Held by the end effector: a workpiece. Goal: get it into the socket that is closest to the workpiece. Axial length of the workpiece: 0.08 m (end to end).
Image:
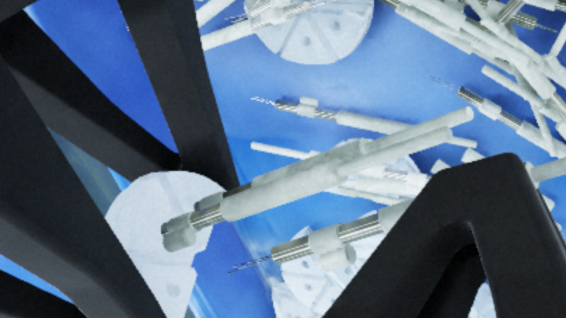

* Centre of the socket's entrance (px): (172, 288)
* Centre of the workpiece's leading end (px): (229, 270)
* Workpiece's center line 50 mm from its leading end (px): (479, 192)
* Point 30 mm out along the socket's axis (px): (293, 253)
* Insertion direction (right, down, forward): [-0.81, 0.24, 0.53]
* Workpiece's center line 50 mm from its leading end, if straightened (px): (472, 198)
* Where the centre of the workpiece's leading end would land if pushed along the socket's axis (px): (166, 288)
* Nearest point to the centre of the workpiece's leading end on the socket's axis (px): (235, 270)

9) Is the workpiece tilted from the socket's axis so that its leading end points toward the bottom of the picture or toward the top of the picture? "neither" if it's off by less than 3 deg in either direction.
neither

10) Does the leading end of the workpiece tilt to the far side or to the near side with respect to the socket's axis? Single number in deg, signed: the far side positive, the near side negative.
-4

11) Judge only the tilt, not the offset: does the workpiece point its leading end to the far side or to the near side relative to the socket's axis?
Near side

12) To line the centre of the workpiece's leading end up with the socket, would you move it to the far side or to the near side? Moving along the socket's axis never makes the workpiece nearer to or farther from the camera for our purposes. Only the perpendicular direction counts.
Far side
